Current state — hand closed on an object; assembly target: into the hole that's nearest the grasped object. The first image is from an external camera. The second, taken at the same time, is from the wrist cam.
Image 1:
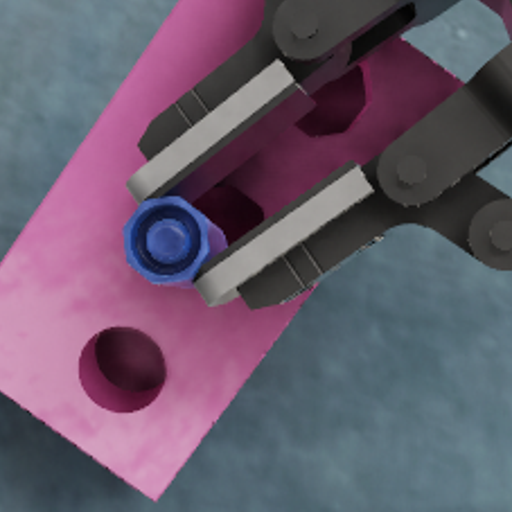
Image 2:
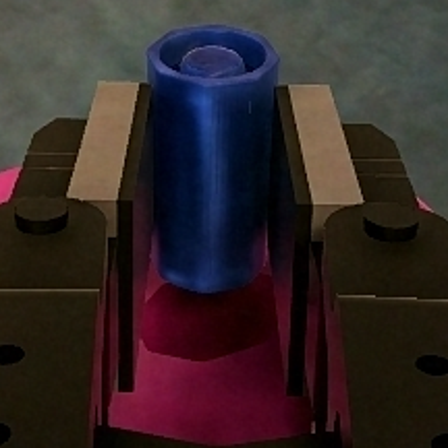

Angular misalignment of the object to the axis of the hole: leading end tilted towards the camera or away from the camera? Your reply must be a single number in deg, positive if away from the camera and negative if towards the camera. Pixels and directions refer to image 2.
5

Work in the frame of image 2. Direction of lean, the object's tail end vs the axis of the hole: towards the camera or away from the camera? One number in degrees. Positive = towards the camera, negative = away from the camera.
5

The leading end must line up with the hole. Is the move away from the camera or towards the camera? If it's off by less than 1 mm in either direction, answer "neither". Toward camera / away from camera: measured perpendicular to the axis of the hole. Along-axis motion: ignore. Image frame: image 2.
towards

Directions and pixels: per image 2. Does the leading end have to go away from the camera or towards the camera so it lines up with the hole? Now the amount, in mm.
7 mm towards

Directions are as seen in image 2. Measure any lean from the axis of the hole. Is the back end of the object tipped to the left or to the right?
right

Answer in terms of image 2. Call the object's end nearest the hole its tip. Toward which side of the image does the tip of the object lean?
Left
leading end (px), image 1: (192, 252)
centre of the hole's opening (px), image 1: (220, 232)
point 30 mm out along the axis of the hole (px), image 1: (208, 248)
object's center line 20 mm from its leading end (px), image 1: (175, 244)
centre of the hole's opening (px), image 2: (211, 311)
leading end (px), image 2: (207, 259)
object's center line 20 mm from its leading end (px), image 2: (211, 130)
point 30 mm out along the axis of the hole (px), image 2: (169, 108)
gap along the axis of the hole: 4 mm
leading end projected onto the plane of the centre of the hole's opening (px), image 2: (212, 282)
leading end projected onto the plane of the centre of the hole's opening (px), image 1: (194, 250)

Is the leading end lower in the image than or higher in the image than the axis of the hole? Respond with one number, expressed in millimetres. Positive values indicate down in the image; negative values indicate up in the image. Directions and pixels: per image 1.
4

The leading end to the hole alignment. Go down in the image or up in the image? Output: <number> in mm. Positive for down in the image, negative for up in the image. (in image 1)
-4

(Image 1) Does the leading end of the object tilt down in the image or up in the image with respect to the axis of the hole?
down

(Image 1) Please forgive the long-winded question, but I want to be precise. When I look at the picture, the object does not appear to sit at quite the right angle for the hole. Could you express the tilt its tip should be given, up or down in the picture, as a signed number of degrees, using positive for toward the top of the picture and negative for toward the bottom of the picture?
+11°

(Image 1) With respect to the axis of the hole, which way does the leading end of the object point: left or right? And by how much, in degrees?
3 degrees right

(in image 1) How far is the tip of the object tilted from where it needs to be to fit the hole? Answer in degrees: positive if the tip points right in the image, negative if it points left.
+3°
